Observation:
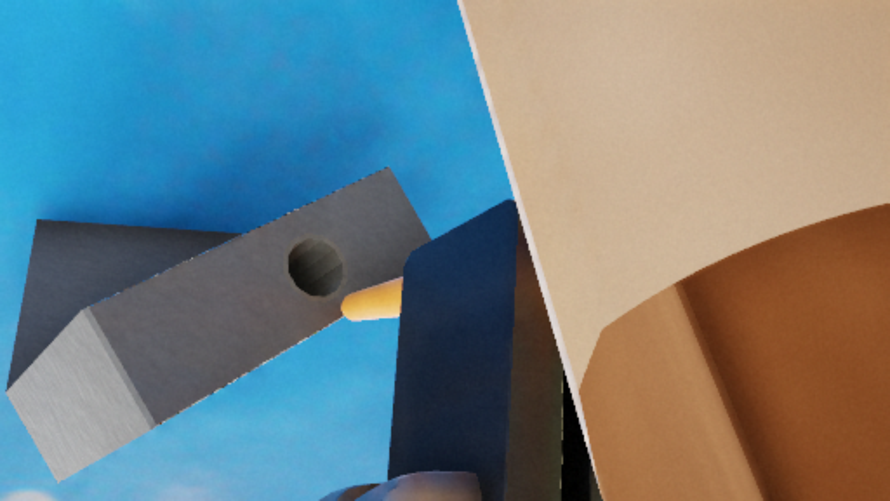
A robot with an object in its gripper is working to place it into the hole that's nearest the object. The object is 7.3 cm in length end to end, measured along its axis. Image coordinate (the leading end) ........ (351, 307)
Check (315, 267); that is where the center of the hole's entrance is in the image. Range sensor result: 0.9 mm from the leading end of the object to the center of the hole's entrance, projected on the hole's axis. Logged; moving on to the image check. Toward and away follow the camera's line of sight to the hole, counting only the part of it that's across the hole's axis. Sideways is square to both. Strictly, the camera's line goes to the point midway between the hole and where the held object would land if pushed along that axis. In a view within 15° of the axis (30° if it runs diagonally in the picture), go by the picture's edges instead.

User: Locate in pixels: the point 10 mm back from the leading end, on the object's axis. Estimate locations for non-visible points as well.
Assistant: (386, 300)
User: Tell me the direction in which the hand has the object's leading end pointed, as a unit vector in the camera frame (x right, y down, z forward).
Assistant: [-0.56, 0.15, 0.81]
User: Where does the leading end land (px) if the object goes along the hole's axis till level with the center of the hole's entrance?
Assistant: (348, 309)
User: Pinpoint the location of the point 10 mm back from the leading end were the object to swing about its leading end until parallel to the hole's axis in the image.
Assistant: (385, 287)
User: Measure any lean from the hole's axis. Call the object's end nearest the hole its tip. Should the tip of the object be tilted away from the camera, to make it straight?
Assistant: No
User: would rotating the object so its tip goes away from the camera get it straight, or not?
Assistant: no
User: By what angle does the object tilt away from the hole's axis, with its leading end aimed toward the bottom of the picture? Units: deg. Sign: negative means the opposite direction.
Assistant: -9
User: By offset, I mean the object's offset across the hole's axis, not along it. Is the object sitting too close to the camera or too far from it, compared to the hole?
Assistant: Too far
